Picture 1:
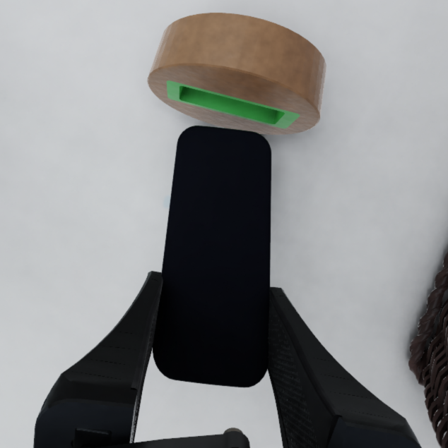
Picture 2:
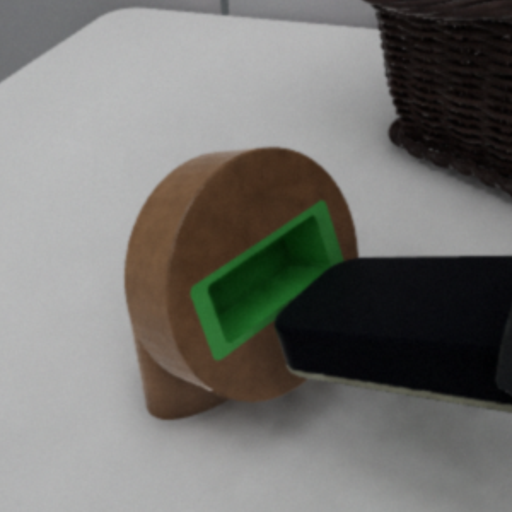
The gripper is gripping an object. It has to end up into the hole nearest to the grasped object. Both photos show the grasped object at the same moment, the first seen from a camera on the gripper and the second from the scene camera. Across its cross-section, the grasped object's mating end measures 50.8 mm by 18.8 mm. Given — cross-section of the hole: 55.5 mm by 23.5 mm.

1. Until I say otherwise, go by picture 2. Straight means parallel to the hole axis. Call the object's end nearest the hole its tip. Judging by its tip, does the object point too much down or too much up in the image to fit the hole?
down

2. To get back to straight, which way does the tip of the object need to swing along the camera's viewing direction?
Away from the camera

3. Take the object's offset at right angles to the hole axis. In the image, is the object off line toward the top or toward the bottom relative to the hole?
Toward the bottom

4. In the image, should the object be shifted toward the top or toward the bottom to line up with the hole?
Toward the top

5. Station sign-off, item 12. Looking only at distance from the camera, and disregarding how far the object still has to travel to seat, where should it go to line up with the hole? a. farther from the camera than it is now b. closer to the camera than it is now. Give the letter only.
b
